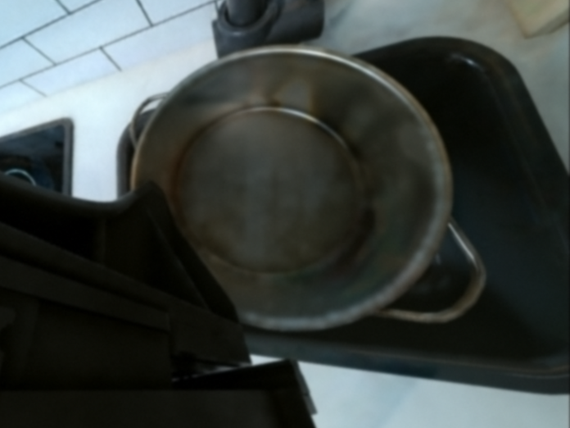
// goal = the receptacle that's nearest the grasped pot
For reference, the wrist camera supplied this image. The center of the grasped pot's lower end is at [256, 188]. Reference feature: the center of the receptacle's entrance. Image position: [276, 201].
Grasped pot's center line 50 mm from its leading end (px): [253, 174]
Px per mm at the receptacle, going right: 1.7
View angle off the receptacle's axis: 6 degrees
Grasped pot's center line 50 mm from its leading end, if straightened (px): [252, 172]
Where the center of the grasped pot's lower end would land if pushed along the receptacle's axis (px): [257, 191]
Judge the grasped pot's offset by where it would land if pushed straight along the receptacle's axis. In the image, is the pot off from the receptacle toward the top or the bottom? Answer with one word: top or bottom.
top
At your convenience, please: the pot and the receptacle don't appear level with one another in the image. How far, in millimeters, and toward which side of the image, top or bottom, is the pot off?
Toward the top, 7.3 mm
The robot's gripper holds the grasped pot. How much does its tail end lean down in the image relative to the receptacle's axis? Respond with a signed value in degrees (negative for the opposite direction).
1
